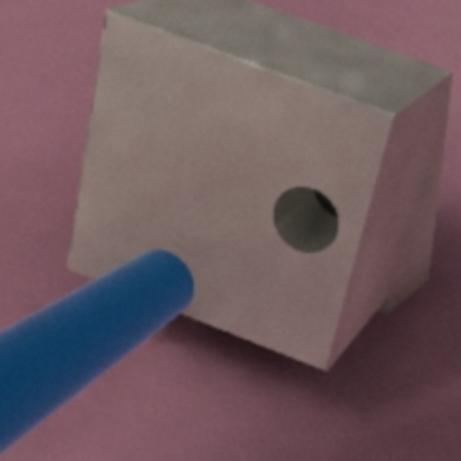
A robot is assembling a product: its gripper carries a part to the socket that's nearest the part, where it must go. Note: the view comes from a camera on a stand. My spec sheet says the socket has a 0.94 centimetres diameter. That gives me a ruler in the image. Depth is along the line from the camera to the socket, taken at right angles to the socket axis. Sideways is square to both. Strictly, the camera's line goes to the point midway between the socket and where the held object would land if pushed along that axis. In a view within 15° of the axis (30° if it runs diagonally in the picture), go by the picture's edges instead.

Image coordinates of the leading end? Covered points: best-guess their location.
[165, 280]

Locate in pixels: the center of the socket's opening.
[305, 220]

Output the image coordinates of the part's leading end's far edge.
[141, 299]

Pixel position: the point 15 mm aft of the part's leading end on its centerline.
[91, 329]

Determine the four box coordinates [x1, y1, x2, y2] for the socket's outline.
[273, 186, 338, 252]

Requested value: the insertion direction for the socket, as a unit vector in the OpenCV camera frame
[0.24, -0.32, 0.92]

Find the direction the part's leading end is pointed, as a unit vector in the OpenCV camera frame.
[0.21, -0.27, 0.94]

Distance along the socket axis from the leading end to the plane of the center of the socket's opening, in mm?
27.6 mm

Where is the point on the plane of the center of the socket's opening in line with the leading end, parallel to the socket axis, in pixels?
[267, 205]

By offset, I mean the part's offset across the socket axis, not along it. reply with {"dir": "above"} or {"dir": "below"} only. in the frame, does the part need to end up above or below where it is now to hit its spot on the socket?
{"dir": "below"}

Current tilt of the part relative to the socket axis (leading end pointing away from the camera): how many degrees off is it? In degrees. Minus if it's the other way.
3

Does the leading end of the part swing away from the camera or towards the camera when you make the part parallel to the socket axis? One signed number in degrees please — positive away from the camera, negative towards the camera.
-3

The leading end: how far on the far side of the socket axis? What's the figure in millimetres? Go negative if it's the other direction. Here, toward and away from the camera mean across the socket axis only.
3.1

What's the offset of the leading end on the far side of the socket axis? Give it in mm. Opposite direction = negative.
3.1
